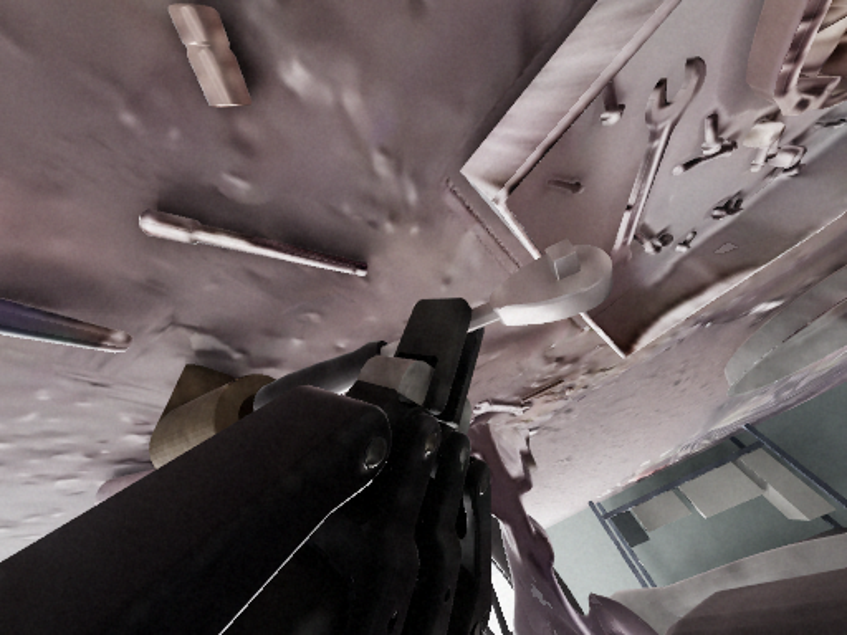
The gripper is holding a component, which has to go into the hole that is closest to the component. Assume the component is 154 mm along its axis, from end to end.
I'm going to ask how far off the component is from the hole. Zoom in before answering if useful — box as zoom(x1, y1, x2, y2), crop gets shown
zoom(130, 310, 390, 570)
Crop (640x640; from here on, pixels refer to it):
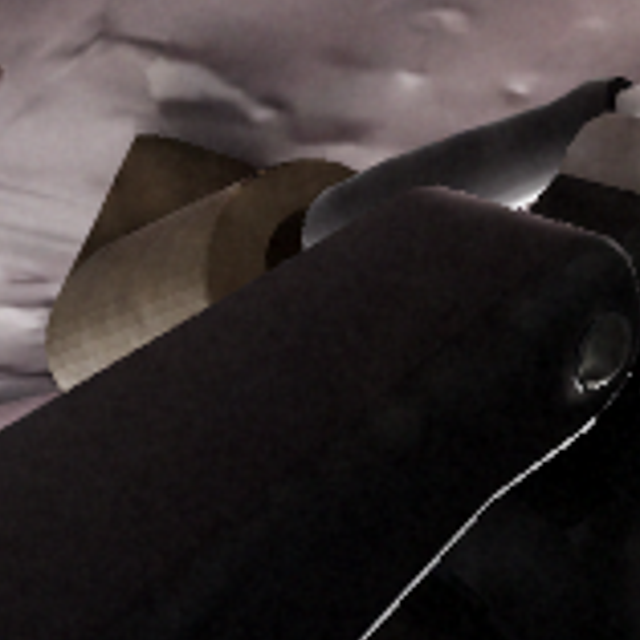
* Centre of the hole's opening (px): (318, 255)
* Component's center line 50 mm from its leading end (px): (512, 159)
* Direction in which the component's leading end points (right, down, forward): [-0.86, 0.38, 0.34]
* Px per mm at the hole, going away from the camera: 4.6
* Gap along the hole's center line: 15 mm
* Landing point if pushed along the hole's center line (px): (276, 256)
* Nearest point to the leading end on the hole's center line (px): (365, 237)

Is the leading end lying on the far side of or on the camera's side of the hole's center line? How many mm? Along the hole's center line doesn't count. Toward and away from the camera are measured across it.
Camera's side, 8 mm
